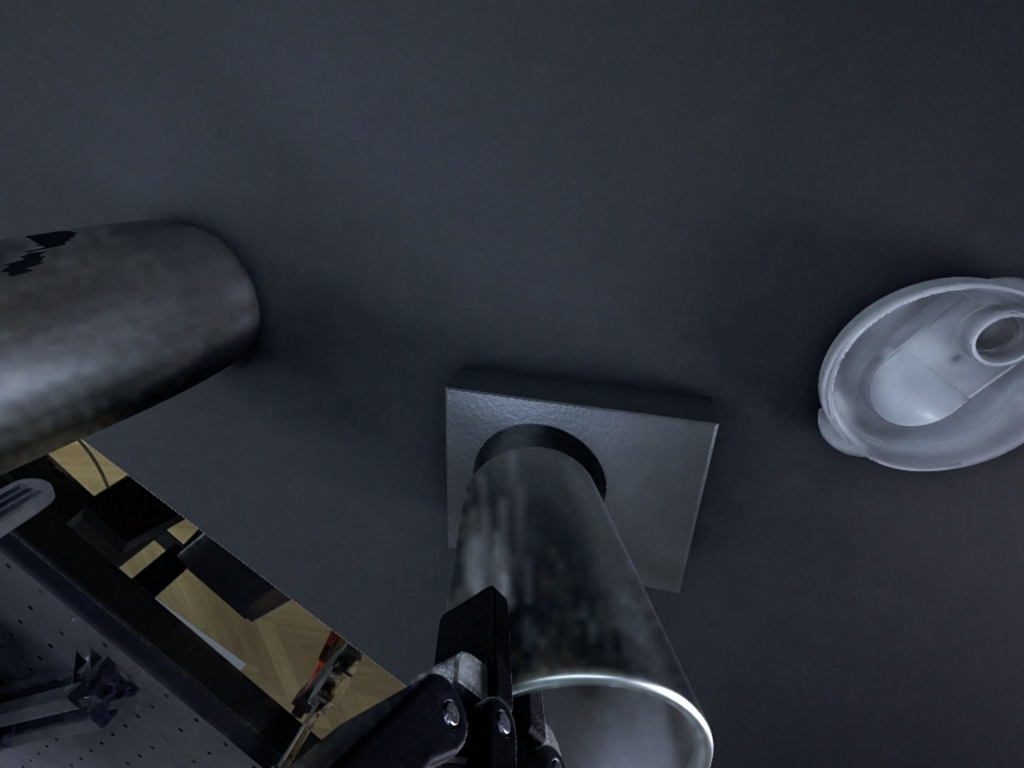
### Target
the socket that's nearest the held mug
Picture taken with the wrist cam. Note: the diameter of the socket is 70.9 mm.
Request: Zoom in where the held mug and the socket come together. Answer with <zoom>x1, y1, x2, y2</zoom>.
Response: <zoom>280, 308, 740, 768</zoom>
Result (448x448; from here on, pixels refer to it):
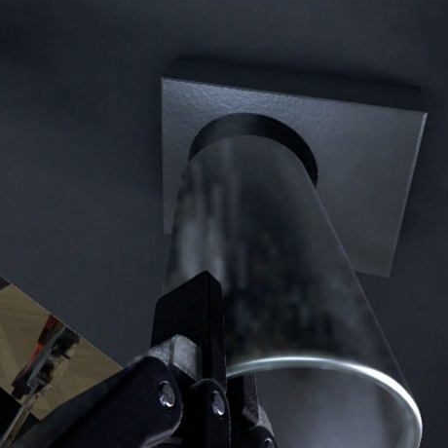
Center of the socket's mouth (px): [251, 170]
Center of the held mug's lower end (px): [243, 188]
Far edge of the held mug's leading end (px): [228, 237]
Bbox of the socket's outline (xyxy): [188, 112, 317, 223]
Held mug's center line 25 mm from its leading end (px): [248, 221]
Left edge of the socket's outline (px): [189, 149]
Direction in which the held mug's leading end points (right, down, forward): [-0.06, -0.42, 0.91]
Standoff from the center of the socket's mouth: 9.4 mm
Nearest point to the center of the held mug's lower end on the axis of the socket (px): [247, 181]
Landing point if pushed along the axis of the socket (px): [246, 178]
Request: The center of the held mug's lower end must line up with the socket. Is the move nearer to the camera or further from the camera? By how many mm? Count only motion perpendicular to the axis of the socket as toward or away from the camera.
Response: 5.7 mm nearer
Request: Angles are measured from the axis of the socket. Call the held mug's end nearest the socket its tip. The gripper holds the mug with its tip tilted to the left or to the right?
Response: The tip is tilted to the left.
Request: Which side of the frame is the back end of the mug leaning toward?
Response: Right
